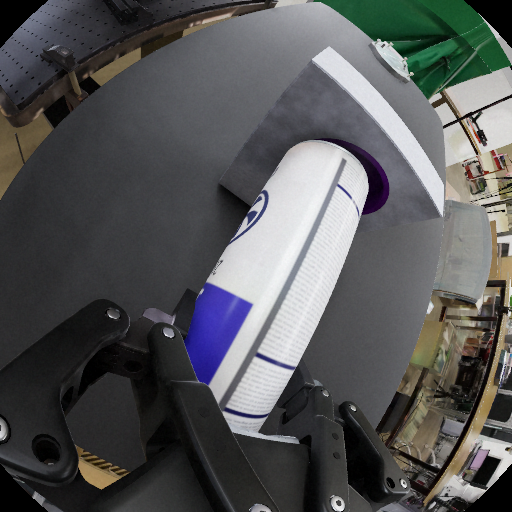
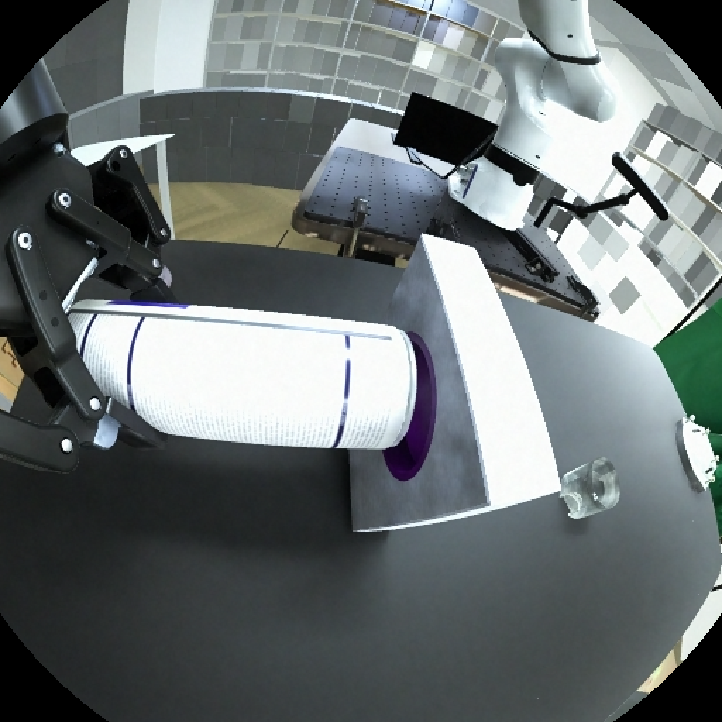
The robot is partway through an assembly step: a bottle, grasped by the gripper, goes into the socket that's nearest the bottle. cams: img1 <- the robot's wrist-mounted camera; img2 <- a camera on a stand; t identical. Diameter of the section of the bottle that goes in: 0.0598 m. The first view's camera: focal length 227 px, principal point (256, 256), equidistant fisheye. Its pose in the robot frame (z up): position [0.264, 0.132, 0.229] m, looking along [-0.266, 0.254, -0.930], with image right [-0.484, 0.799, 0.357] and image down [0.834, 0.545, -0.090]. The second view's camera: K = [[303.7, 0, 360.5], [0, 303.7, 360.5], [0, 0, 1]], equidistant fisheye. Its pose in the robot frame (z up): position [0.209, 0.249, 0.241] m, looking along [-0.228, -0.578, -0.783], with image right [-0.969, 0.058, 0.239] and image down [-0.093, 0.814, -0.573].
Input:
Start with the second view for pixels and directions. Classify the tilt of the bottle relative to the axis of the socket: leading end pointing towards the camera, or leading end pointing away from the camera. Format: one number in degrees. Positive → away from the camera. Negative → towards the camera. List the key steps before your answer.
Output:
If it were straight, the bottle would be seen about 70° from end-on
It's seen about 69° from end-on
Its tail end leans 70 - 69 = 1° towards the camera, so its leading end points away from the camera
Final answer: 1
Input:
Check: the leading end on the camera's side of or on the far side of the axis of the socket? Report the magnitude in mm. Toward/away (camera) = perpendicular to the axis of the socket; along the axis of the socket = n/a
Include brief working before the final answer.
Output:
The second view: leading end at (392, 387), socket at (401, 406)
The first view: leading end at (326, 174), socket at (338, 181)
Let g be the gap along the axis, d the offset away from the second view's camera, and s the offset downward in the second view
s ≈ -8.7 mm
In the second view it looks 5.0 mm out along the axis: 0.93 g + 0.37 d + 0.01 s = 5.0
In the first view it looks -9.4 mm across the axis (right is positive): -0.83 d + 0.55 s = -9.4
Solving: g = 3.3 mm, d = 5.6 mm
Final answer: Far side, 5.6 mm
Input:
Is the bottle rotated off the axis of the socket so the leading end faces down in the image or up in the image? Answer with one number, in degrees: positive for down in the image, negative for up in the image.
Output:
0
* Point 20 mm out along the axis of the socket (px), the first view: (329, 202)
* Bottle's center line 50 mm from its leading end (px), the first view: (297, 234)
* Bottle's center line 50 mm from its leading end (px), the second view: (289, 380)
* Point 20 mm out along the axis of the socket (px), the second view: (360, 404)
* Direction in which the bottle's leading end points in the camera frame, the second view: [0.96, 0.09, 0.25]
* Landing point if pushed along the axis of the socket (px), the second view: (398, 388)
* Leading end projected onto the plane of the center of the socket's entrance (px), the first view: (327, 171)
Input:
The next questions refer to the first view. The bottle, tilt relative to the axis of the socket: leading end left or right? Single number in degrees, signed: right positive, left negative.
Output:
-1
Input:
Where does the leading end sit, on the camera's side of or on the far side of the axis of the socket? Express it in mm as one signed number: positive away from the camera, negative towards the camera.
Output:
-3.8
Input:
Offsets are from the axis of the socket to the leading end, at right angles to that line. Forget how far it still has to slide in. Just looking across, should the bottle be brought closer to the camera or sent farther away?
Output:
farther away
